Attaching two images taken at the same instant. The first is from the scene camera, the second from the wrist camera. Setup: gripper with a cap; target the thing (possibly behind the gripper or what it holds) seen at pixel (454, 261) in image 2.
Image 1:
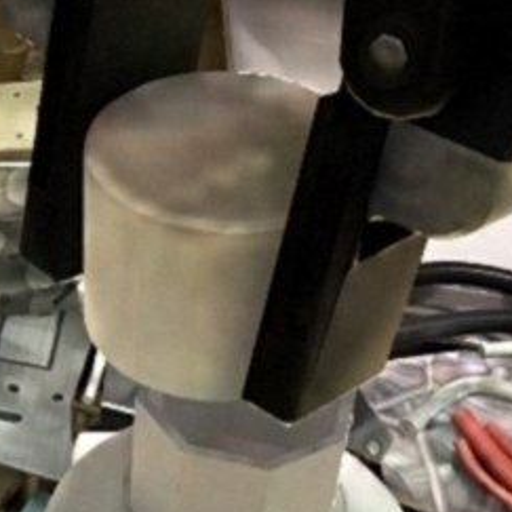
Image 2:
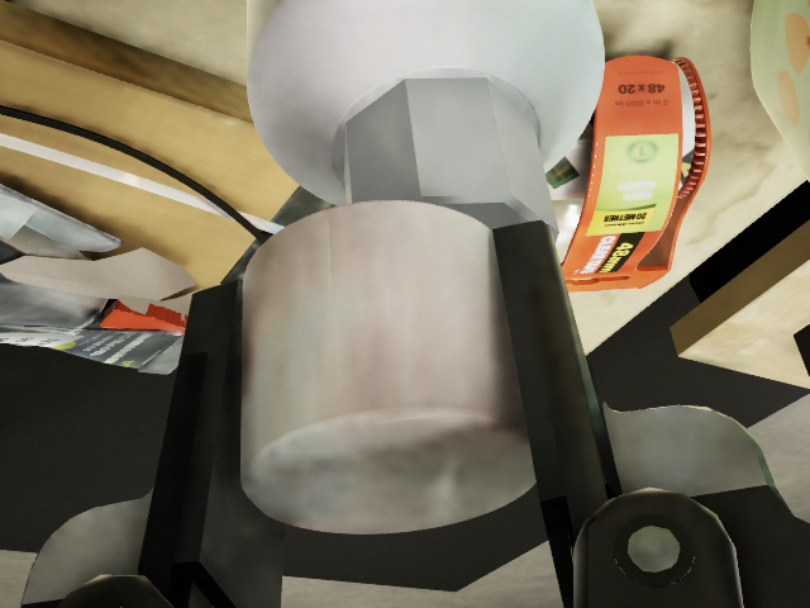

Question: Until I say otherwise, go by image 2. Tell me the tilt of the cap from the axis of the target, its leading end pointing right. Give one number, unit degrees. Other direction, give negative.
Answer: 1
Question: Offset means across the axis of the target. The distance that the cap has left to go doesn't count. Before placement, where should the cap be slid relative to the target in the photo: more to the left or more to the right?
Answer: It should be slid more to the right.
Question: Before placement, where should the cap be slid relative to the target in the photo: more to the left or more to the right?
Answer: It should be slid more to the right.
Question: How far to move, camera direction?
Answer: 2.8 mm away from the camera.
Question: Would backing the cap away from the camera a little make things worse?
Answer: No
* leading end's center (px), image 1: [213, 314]
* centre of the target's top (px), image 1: [247, 389]
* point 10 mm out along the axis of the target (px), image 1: [255, 327]
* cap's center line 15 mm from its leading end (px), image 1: [221, 216]
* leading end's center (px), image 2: [378, 284]
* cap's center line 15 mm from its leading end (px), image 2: [388, 395]
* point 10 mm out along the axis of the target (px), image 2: [464, 328]
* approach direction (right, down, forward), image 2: [-0.10, -0.83, 0.55]
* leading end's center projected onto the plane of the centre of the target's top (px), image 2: [376, 258]
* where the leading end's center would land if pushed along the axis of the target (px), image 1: [211, 339]
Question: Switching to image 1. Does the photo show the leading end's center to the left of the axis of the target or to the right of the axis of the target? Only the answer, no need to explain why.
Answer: left
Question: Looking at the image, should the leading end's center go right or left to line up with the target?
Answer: right
